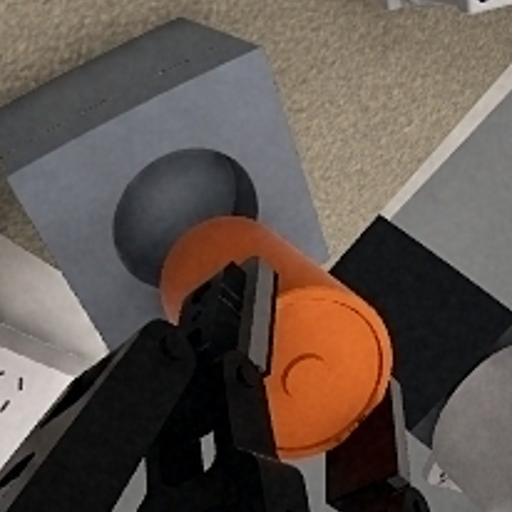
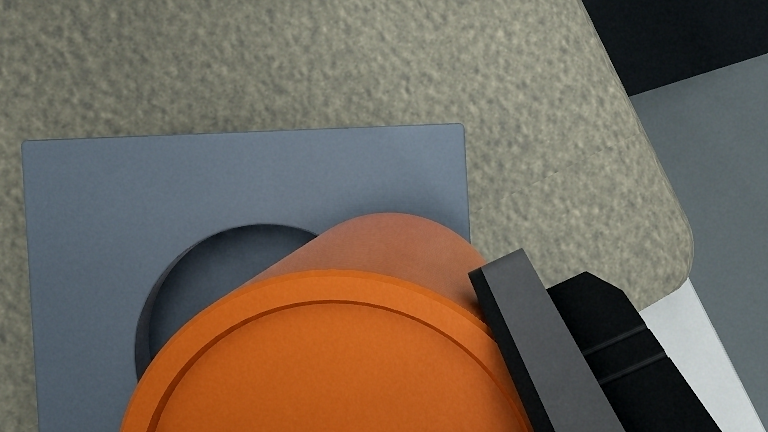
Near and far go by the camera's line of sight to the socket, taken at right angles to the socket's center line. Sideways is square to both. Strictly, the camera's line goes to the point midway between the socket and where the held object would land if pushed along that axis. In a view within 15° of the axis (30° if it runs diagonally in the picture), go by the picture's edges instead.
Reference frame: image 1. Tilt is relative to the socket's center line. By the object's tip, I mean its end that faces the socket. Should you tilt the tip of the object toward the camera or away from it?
toward
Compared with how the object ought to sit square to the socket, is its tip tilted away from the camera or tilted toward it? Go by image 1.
Away from the camera
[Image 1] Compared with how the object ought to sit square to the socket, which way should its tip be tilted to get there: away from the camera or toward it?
Toward it
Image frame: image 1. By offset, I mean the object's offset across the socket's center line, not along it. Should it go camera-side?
Yes.
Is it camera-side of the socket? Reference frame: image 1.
No.
